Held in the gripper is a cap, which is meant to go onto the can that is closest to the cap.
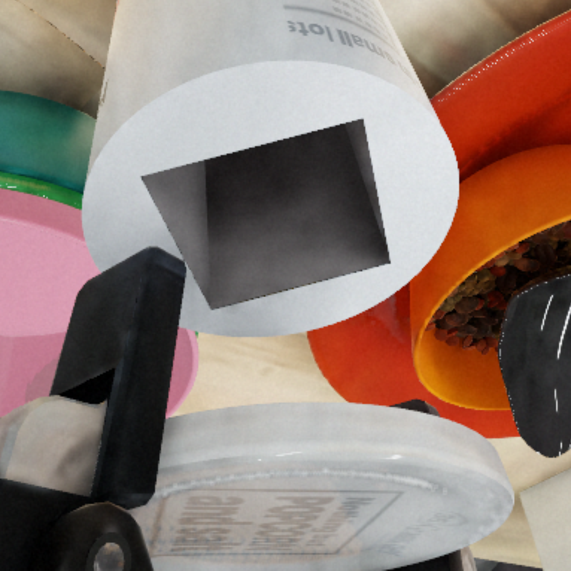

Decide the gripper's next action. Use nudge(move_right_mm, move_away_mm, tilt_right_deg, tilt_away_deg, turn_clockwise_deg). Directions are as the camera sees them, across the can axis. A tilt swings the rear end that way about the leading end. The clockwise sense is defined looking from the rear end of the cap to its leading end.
nudge(6.0, -26.9, 6, -7, 0)
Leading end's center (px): (284, 490)
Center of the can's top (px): (279, 224)
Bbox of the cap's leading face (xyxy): [56, 400, 500, 545]
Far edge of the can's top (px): (292, 335)
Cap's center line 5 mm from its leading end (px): (285, 521)
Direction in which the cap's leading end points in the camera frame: [-0.06, -0.74, 0.66]
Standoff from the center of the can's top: 40.4 mm
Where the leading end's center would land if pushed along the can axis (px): (263, 312)
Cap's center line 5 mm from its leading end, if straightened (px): (288, 519)
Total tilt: 9 degrees
